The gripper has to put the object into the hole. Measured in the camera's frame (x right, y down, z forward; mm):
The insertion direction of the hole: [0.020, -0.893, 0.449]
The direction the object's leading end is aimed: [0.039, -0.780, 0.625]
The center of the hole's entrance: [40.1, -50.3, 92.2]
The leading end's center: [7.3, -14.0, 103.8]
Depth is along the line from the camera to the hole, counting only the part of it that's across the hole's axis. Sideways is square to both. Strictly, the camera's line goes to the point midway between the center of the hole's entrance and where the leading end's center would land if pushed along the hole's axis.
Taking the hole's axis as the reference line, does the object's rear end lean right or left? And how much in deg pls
right, 2°
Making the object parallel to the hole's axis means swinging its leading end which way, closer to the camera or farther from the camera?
closer
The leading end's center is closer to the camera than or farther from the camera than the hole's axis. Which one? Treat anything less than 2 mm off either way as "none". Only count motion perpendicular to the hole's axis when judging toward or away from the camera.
farther
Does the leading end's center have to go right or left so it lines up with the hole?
right
